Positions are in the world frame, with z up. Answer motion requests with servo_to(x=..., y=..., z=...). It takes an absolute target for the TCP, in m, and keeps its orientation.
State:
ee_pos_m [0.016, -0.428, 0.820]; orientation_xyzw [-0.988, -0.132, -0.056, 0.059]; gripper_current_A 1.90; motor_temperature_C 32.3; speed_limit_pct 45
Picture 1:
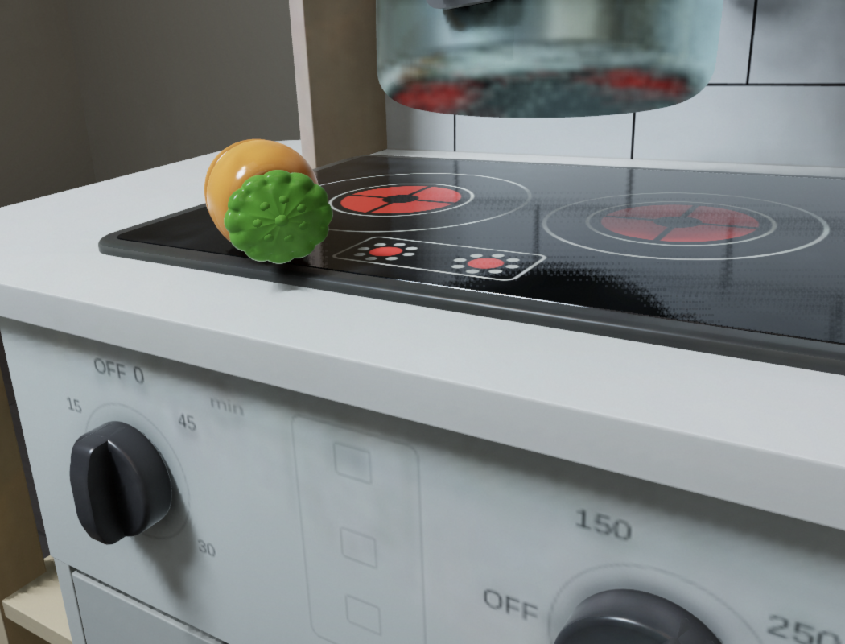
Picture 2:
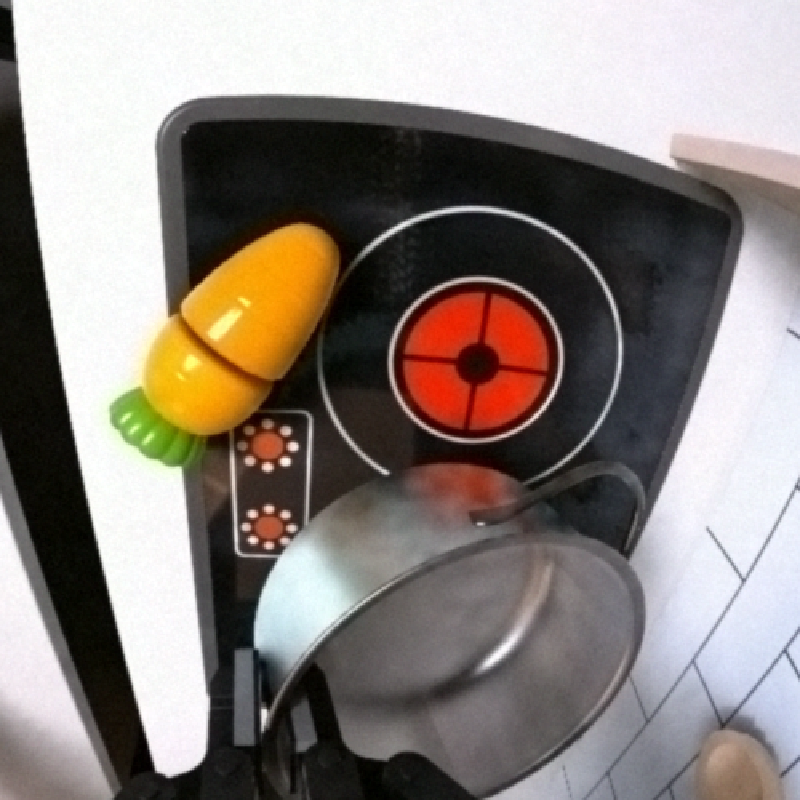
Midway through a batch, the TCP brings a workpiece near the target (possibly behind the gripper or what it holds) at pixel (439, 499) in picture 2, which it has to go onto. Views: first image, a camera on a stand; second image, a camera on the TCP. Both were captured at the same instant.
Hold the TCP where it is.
servo_to(x=0.016, y=-0.428, z=0.820)

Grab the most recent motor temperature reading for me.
32.3 C
